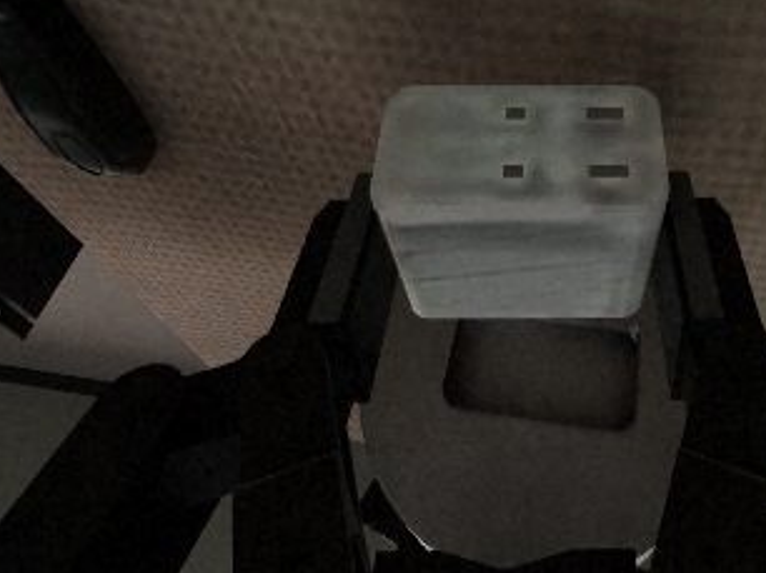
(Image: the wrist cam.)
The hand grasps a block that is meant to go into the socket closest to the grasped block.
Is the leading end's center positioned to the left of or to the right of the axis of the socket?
Left
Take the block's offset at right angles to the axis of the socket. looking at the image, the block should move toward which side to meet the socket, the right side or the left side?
the right side
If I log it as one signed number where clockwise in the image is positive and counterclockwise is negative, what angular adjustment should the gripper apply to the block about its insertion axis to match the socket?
8.0°
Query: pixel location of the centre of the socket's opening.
(543, 361)
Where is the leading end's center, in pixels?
(527, 261)
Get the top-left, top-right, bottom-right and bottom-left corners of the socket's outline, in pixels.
(462, 297), (641, 320), (635, 434), (438, 406)
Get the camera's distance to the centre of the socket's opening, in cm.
23.8 cm
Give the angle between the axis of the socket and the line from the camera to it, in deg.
18.2°
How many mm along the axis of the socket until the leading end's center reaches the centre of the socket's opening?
69.2 mm
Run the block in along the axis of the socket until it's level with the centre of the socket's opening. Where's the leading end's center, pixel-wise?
(531, 362)
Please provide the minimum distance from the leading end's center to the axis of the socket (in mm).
3.8 mm
